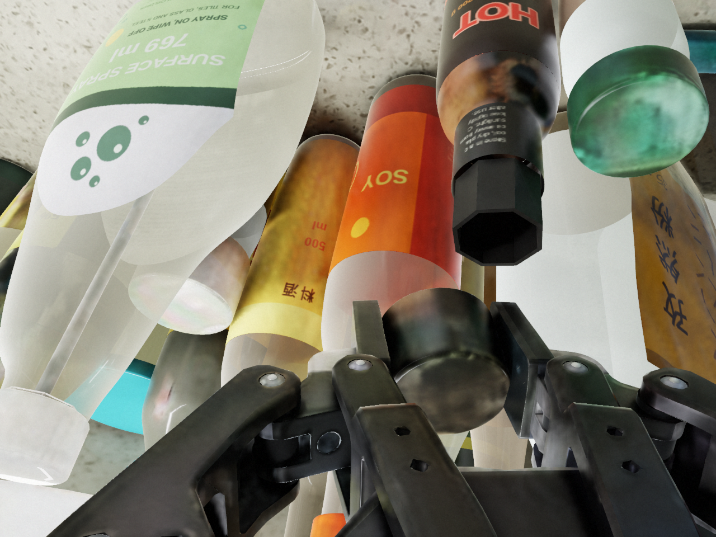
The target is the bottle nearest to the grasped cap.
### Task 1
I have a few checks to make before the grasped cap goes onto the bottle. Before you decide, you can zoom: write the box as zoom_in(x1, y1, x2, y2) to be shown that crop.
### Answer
zoom_in(310, 80, 660, 430)
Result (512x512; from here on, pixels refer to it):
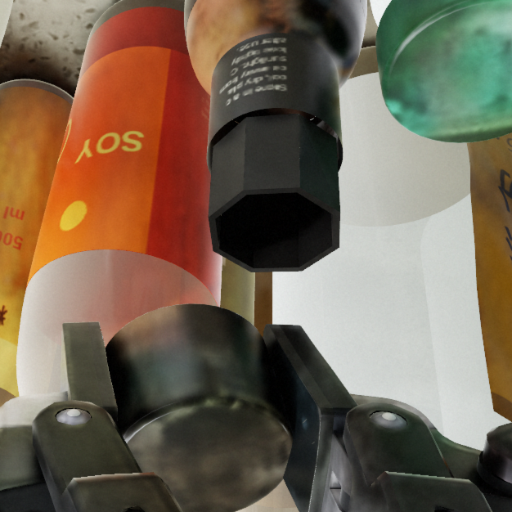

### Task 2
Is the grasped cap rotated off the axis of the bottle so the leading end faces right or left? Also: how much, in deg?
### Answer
left, 12°

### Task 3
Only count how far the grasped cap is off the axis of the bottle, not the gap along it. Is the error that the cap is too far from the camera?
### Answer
Yes

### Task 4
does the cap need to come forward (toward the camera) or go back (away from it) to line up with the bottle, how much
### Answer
forward, 8.1 mm

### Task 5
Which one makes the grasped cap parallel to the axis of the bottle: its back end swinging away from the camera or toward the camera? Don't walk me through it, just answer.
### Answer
away

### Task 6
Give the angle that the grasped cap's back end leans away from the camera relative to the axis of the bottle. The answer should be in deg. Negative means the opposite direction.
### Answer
-13

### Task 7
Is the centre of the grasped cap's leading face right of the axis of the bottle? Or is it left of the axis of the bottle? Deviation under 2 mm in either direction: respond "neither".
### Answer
left

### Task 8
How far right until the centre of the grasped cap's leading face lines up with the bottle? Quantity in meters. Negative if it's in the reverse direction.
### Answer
+0.0171

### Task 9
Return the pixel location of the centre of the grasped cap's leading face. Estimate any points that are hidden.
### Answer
(182, 366)

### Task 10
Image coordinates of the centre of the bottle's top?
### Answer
(274, 231)

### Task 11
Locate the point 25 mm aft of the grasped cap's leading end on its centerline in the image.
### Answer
(201, 466)

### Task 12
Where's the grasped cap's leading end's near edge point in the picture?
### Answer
(178, 302)

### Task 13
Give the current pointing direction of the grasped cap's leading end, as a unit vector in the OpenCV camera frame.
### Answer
[-0.03, -0.62, 0.78]

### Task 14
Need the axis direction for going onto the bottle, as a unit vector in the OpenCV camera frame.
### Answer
[0.15, -0.78, 0.60]

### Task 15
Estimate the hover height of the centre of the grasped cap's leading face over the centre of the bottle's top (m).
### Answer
0.0295 m

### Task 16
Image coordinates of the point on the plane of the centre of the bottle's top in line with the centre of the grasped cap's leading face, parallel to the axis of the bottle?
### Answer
(191, 253)

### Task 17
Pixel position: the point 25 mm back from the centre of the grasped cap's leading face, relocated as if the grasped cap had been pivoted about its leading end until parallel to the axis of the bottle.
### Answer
(172, 483)

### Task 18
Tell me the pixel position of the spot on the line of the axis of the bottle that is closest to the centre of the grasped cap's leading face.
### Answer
(273, 349)
